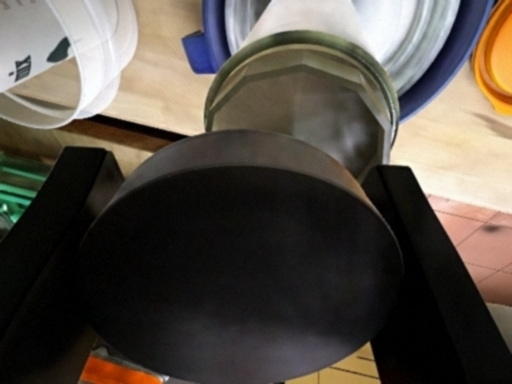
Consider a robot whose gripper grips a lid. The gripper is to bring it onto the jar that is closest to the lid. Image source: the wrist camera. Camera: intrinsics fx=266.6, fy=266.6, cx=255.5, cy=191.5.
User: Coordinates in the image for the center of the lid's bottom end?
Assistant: (243, 253)
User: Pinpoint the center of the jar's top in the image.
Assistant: (291, 161)
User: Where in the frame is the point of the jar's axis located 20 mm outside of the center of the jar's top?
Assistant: (283, 227)
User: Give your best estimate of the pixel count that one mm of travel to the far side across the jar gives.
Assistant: 3.4
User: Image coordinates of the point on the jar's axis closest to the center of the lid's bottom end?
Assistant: (281, 241)
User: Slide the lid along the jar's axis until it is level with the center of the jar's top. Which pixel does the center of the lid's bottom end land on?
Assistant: (261, 176)
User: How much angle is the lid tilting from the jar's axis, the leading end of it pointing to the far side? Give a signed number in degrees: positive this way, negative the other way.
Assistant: 15
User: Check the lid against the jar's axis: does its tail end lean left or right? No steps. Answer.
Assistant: right
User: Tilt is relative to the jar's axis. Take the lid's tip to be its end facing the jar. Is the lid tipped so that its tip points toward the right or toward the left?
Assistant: Its tip points toward the left.
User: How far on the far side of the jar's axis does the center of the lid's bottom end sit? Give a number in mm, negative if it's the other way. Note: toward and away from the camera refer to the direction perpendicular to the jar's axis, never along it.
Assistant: 7
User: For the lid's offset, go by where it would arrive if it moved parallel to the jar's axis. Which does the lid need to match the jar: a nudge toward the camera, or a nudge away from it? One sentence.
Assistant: It needs a nudge toward the camera.
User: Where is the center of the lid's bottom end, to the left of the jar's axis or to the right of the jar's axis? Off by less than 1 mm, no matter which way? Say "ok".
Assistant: left
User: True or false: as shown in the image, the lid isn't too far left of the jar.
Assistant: False
